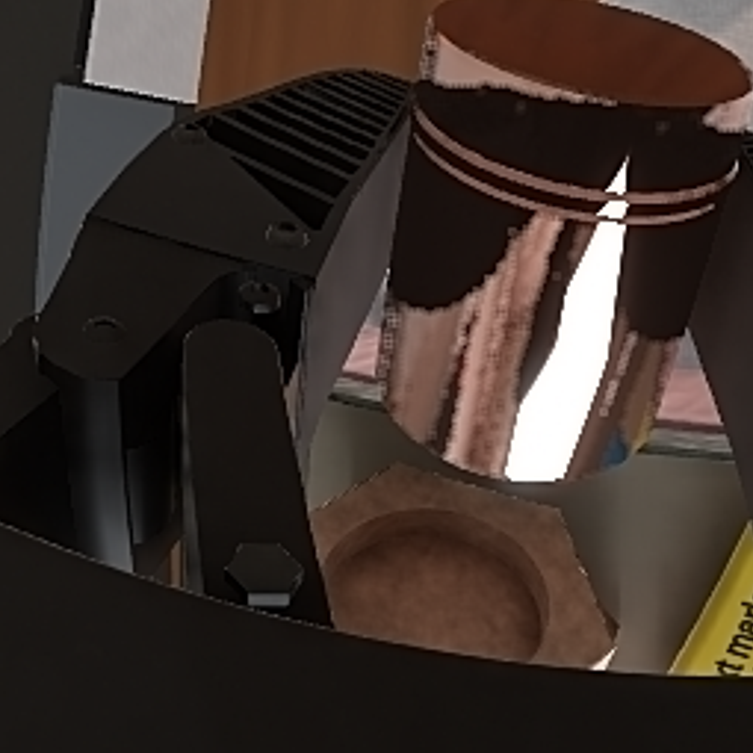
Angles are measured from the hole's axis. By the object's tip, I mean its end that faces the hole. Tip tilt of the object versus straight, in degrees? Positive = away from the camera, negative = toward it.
-8°

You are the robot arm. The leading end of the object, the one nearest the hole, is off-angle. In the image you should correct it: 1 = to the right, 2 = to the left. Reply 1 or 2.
1

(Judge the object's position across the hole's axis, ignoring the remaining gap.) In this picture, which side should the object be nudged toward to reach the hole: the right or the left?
It should be nudged toward the left.

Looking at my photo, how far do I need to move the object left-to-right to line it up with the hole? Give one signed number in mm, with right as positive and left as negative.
-8 mm

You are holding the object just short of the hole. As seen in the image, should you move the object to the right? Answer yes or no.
No

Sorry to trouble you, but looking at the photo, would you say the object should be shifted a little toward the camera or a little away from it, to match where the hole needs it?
toward
